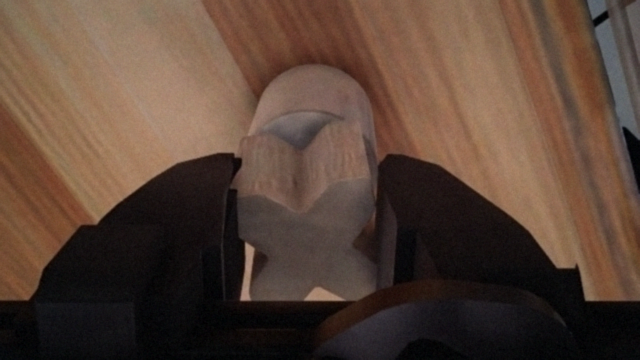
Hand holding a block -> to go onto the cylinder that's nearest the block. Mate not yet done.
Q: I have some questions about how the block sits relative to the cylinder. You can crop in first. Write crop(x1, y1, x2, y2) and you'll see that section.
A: crop(140, 0, 430, 290)
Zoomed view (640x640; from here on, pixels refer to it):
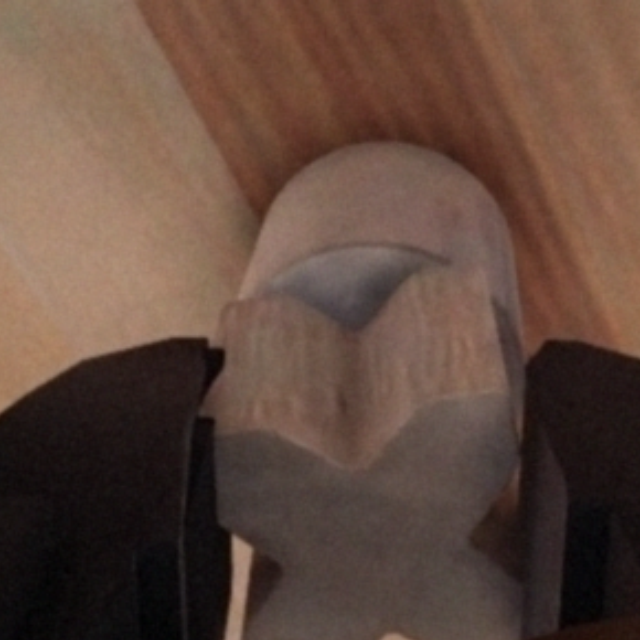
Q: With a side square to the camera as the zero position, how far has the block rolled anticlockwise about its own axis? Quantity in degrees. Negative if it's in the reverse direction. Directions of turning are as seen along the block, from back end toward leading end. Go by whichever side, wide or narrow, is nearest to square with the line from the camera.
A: 9
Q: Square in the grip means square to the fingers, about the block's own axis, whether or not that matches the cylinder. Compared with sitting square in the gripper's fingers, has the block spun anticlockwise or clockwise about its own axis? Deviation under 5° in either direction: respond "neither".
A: anticlockwise
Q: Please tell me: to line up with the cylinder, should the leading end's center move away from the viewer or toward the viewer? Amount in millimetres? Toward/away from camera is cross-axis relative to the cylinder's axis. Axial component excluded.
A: toward, 0.1 mm
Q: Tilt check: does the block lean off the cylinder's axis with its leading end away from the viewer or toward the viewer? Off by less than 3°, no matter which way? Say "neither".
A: neither
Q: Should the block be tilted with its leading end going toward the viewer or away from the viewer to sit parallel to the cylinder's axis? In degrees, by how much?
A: toward, 1°
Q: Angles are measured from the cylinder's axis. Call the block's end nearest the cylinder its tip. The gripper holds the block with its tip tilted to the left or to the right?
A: The tip is tilted to the left.
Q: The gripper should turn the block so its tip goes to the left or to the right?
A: So the tip goes to the right.
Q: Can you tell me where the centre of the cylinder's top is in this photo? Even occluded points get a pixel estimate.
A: (372, 385)
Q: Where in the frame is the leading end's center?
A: (372, 404)
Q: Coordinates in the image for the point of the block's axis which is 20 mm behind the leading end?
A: (374, 524)
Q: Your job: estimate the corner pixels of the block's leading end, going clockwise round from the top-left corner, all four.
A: (213, 301), (483, 257), (518, 498), (273, 536)
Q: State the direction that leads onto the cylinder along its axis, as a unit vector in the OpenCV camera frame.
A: [0.03, -0.48, 0.88]
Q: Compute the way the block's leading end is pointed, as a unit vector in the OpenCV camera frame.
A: [-0.02, -0.47, 0.88]
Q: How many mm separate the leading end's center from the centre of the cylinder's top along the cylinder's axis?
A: 3.5 mm
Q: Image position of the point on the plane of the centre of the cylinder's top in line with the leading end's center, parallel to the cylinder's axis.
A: (374, 386)
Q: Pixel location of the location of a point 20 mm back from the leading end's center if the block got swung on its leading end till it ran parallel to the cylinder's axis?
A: (359, 527)
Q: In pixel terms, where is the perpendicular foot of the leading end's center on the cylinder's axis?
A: (370, 403)
